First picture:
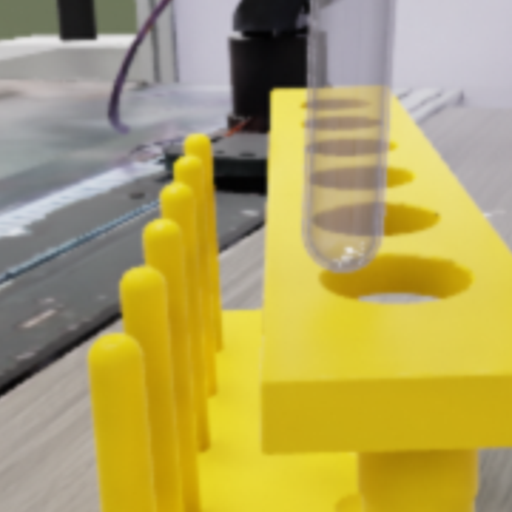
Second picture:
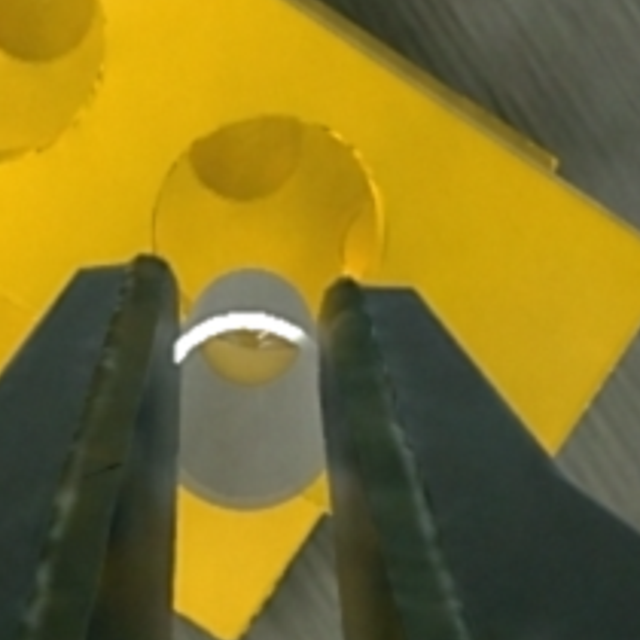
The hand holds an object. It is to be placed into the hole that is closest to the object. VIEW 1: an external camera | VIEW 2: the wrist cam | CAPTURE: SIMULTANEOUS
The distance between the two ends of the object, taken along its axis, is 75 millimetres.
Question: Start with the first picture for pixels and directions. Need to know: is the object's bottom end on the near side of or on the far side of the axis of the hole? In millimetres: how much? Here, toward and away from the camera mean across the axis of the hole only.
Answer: Near side, 4 mm
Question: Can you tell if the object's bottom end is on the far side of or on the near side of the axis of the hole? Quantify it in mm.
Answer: Near side, 4 mm
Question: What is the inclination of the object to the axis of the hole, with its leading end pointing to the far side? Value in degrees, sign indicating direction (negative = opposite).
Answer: -5.9
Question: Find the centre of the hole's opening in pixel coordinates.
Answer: [395, 276]
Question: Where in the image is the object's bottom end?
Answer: [340, 271]
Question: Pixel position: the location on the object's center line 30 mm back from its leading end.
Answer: [350, 58]
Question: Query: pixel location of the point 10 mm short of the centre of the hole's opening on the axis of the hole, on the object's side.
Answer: [395, 210]
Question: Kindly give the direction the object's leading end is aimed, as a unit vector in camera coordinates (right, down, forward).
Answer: [-0.04, 0.99, 0.16]
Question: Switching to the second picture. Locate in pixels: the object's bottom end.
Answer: [250, 327]
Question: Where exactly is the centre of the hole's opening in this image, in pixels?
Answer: [270, 231]
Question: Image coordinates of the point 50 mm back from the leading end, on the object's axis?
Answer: [248, 375]
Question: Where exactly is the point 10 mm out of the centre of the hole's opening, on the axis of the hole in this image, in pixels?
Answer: [274, 248]
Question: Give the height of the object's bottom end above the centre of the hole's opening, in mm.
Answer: 2 mm
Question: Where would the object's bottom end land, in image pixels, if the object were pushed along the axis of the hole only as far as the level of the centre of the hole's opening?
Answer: [250, 322]
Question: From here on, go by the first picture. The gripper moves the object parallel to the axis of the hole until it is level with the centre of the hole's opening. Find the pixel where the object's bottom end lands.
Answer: [340, 286]
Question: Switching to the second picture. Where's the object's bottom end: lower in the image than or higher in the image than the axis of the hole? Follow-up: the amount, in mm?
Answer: Lower, 9 mm
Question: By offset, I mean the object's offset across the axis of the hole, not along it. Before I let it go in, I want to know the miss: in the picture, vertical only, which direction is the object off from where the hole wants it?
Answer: Down
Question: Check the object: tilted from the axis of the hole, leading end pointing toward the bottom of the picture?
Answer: Yes
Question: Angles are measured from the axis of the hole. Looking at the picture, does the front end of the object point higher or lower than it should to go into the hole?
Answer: lower
